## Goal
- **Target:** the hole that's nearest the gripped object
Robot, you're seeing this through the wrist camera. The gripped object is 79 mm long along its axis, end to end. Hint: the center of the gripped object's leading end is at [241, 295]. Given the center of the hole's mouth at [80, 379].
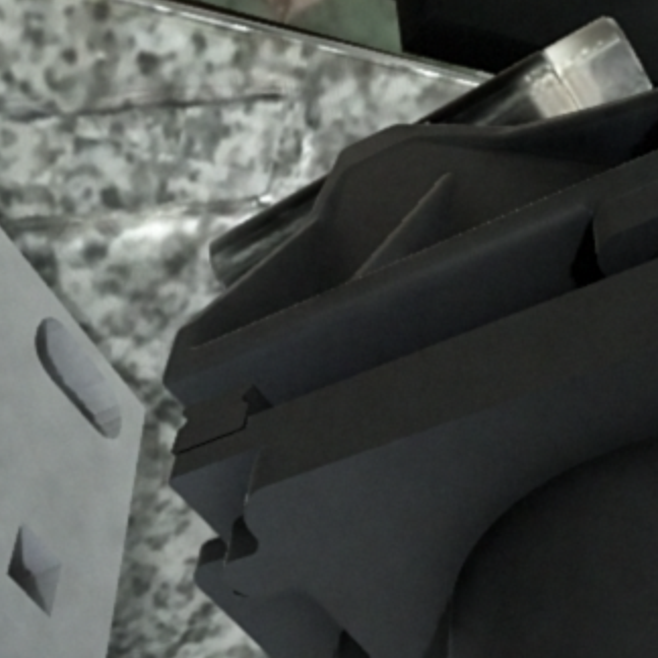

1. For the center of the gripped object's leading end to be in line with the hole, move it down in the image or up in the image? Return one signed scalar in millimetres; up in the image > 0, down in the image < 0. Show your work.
Leading end at [241, 295], hole at [80, 379]
Gap along the axis ≈ 34.9 mm
Pushed straight in, it lands at [81, 368]
Its miss has a component of 9.4 px up in the image
Scale that way ≈ 5.31 px/mm
Offset = 9.4 / 5.31 = 1.8 mm
Answer: -1.8

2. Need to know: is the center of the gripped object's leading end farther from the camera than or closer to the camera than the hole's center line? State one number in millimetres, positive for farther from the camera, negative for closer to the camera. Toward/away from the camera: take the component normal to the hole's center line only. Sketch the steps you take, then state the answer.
Leading end at [241, 295], hole at [80, 379]
Gap along the axis ≈ 34.9 mm
Pushed straight in, it lands at [81, 368]
Its miss has a component of 5.7 px farther from the camera
Scale that way ≈ 2.43 px/mm
Offset = 5.7 / 2.43 = 2.3 mm
Answer: +2.3
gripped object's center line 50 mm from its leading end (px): [484, 159]
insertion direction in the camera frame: [-0.88, 0.40, 0.26]
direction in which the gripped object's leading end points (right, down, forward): [-0.84, 0.47, 0.27]
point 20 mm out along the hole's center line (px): [171, 338]
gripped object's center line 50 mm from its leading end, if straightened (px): [495, 180]
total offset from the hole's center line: 2.9 mm
